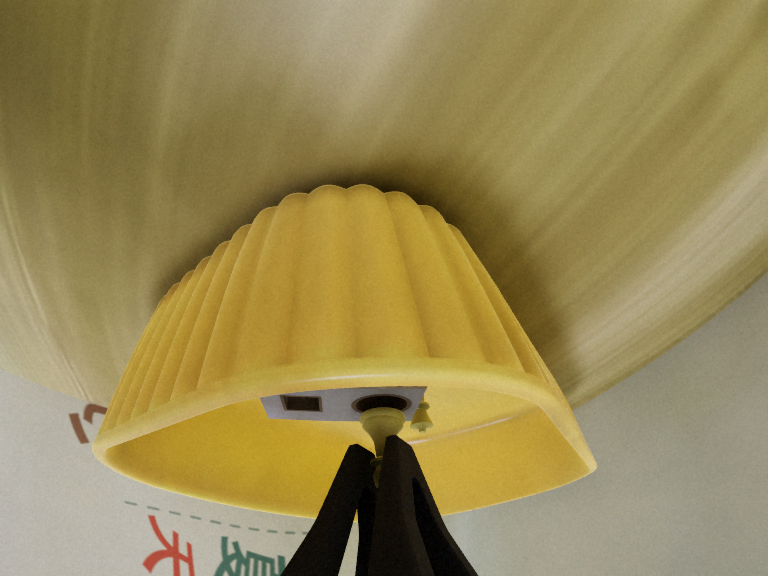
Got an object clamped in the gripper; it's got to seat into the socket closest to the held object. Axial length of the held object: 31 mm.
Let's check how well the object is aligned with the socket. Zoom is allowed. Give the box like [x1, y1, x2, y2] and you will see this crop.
[320, 360, 420, 460]
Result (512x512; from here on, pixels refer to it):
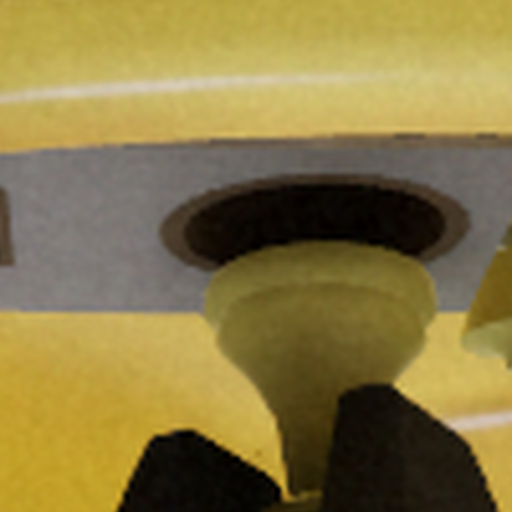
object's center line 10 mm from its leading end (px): [325, 414]
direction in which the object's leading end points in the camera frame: [-0.05, -0.70, 0.72]
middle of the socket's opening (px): [314, 232]
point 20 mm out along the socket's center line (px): [327, 499]
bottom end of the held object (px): [319, 290]
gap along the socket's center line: 3 mm
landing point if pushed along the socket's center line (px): [317, 254]

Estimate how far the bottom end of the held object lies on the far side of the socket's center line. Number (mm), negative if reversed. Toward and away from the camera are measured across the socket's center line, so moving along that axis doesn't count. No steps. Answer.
4

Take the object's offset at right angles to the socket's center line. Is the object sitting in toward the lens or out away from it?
out
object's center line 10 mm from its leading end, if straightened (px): [325, 419]

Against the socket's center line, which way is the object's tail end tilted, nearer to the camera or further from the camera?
nearer

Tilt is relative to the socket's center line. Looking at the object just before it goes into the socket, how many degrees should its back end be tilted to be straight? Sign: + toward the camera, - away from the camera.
-6°
